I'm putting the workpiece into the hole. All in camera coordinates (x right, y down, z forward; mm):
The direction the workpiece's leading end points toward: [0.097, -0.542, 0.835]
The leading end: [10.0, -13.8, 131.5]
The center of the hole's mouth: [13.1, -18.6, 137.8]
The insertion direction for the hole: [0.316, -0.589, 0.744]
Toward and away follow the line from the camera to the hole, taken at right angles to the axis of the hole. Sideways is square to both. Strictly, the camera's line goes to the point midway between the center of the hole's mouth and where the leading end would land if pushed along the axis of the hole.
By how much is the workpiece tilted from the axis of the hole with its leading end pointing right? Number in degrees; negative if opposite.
-10

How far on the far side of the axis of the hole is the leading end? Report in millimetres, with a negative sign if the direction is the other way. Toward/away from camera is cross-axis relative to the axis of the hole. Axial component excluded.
0

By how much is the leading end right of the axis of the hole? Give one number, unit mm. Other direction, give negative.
0

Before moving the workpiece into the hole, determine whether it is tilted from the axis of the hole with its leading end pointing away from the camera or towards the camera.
Away
